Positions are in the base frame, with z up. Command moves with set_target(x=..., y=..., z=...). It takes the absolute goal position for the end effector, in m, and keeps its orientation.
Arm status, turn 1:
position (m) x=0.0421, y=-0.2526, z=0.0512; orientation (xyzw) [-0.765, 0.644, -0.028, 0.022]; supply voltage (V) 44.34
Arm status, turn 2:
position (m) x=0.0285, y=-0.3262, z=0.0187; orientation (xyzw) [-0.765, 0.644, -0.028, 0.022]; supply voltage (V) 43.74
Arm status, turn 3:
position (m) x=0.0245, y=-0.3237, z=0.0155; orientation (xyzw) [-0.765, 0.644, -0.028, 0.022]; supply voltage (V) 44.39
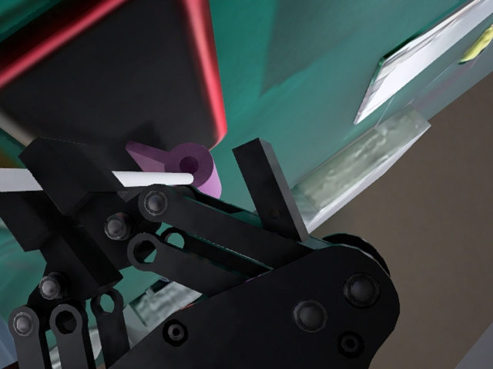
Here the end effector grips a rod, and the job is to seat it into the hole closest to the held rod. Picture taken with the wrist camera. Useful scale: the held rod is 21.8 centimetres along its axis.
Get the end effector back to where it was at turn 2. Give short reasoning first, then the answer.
Now at x=0.0245, y=-0.3237, z=0.0155
Move by x=0.0040, y=-0.0025, z=0.0032
x: 0.0245 + 0.0040 = 0.0285
y: -0.3237 - 0.0025 = -0.3262
z: 0.0155 + 0.0032 = 0.0187
=> set_target(x=0.0285, y=-0.3262, z=0.0187)
